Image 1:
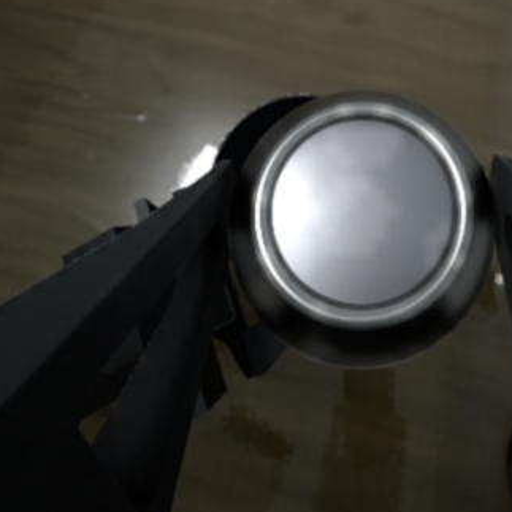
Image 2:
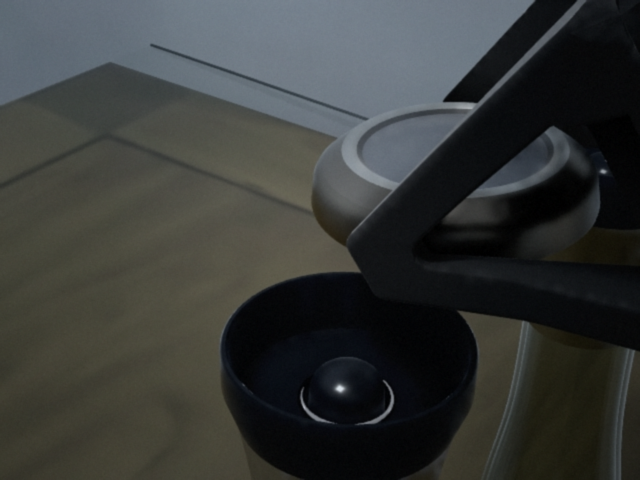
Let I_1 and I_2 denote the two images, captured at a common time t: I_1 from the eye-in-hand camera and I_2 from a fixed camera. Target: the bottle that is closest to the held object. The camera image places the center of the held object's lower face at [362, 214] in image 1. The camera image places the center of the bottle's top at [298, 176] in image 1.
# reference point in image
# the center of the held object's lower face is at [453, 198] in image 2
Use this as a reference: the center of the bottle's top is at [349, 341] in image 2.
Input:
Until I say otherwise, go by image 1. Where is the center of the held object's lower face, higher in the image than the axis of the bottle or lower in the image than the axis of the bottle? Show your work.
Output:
Leading end at [362, 214], bottle at [298, 176]
Gap along the axis ≈ 30.4 mm
Pushed straight on, it lands at [364, 227]
Its miss has a component of 50.8 px toward the bottom of the picture
Scale that way ≈ 3.24 px/mm
Offset = 50.8 / 3.24 = 15.7 mm
=> Lower

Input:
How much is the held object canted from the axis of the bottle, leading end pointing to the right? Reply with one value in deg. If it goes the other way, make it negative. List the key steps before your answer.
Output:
Leading end at [362, 214]
10 mm back along its center line: [362, 204]
If it were straight, that would be at [362, 208]
The difference has a component of 0.3 px to the right
At about 4.35 px/mm, that's 0.3 / 4.35 = 0.1 mm
Its upper end leans asin(0.1 / 10) = 1° that way, so its leading end points to the left
=> -1

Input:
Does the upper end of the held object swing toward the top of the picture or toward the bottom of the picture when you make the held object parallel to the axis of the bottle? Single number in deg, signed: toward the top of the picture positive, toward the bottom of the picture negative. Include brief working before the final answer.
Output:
Leading end at [362, 214]
10 mm back along its center line: [362, 204]
If it were straight, that would be at [362, 208]
The difference has a component of 3.5 px toward the top of the picture
At about 4.51 px/mm, that's 3.5 / 4.51 = 0.8 mm
Its upper end leans asin(0.8 / 10) = 5° that way, so its leading end points toward the bottom of the picture
=> -5
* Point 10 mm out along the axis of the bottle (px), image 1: [294, 169]
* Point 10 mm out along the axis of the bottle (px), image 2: [350, 305]
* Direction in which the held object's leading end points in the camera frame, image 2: [0.05, 0.87, 0.49]
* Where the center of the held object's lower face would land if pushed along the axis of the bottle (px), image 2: [442, 308]

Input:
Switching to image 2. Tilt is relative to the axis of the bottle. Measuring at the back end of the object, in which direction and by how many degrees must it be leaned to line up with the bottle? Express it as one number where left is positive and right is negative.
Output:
-4°

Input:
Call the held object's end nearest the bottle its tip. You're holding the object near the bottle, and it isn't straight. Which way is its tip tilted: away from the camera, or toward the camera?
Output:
toward

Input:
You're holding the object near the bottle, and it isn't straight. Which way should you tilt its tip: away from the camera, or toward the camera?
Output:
away
